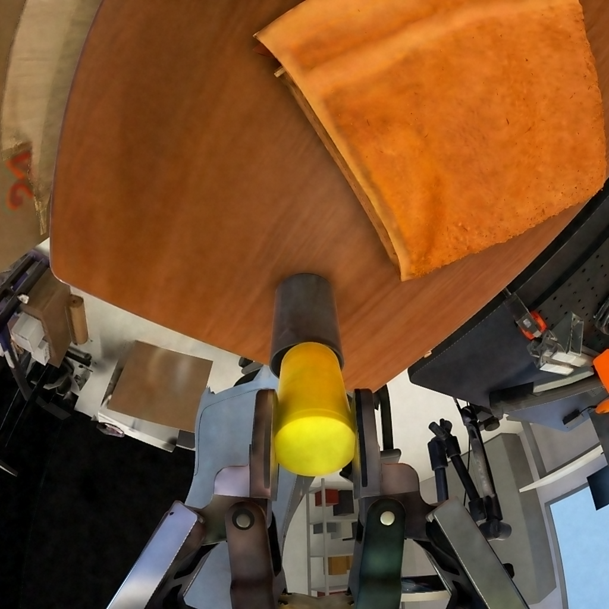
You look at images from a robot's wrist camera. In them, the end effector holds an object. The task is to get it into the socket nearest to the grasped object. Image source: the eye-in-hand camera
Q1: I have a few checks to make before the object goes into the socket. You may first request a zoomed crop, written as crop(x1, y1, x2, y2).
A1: crop(160, 220, 500, 560)
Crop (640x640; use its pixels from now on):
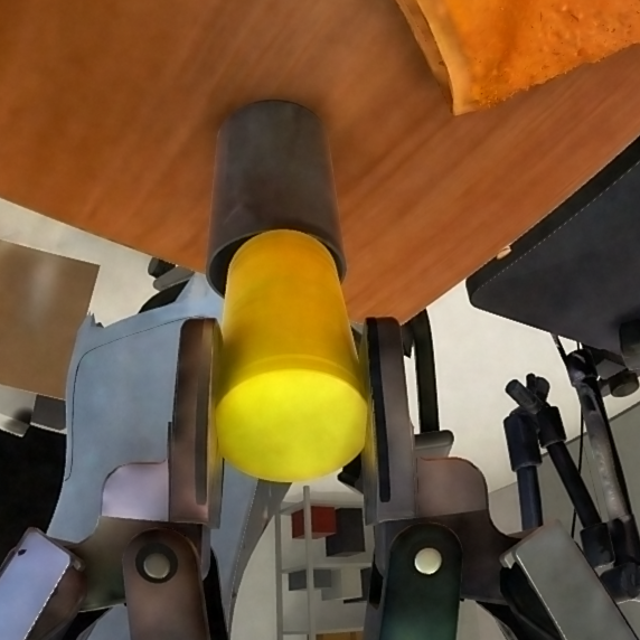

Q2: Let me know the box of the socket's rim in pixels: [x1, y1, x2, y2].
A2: [209, 232, 342, 310]

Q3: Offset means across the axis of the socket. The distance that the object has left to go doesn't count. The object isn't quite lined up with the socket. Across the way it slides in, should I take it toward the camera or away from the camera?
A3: away

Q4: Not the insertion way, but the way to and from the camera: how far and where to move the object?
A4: 18 mm farther from the camera

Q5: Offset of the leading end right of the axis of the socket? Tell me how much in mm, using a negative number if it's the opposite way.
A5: 2

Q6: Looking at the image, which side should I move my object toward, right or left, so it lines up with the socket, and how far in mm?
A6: Left, 2 mm

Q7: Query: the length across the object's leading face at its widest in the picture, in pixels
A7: 109 px

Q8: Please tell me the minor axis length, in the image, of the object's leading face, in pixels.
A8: 95 px

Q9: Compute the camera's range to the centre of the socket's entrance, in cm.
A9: 18.0 cm

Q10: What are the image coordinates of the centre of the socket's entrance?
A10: (276, 274)

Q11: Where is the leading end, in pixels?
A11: (282, 278)

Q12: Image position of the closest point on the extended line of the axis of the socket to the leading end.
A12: (276, 313)

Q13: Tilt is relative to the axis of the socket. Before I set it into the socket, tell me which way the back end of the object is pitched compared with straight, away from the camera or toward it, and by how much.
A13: Toward the camera by 26°

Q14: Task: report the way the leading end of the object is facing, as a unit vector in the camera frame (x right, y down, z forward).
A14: [-0.01, -0.29, 0.96]

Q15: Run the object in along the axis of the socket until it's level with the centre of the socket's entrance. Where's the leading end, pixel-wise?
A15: (281, 238)

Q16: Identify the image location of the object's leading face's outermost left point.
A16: (227, 280)

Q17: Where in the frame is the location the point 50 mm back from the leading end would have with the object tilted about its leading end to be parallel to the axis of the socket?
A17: (288, 456)

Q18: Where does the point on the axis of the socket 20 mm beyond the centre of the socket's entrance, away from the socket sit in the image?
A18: (277, 330)
